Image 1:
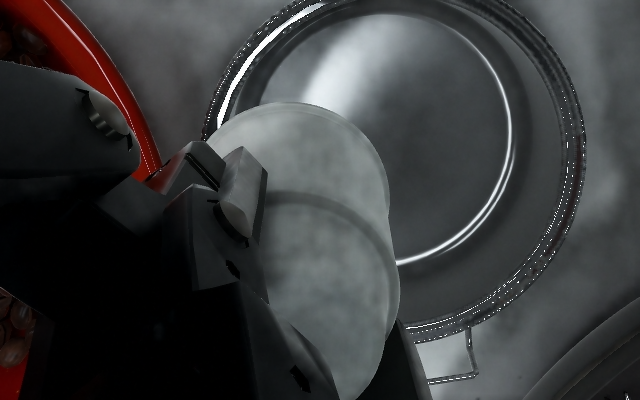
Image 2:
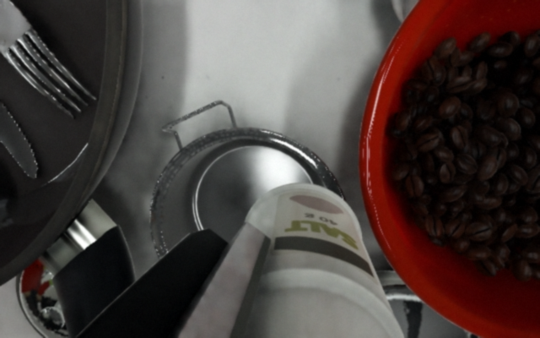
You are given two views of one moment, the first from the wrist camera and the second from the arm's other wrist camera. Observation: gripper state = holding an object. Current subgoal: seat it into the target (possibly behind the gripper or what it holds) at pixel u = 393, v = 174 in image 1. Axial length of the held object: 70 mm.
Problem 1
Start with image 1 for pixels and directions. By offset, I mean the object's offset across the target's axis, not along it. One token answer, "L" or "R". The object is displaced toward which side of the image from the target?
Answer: L

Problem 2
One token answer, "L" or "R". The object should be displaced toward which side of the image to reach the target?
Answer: R

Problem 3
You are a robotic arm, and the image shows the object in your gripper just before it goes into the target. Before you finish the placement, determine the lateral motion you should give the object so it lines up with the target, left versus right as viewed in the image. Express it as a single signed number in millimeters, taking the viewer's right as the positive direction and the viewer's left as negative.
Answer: +26.1 mm
